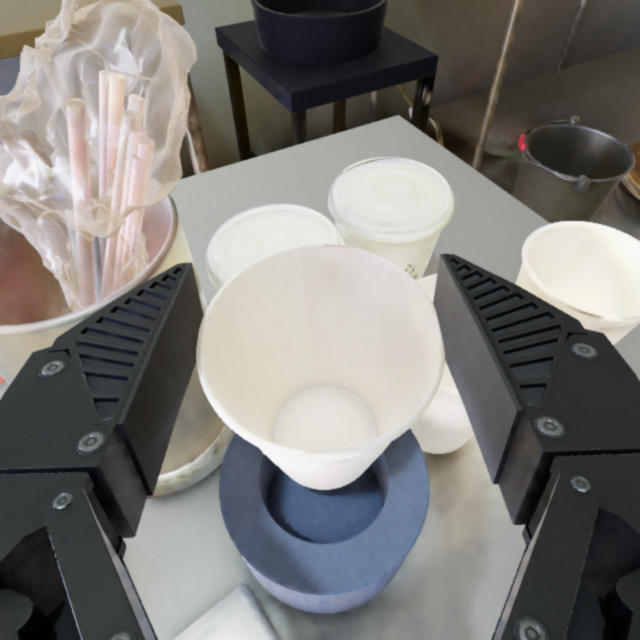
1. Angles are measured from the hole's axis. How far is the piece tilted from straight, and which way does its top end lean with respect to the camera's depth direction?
6 degrees, top end toward the camera

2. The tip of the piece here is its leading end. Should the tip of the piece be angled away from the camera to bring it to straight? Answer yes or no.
no

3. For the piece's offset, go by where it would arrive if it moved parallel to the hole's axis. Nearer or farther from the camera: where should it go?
nearer

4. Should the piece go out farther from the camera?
No

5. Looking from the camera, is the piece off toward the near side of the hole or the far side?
Far side
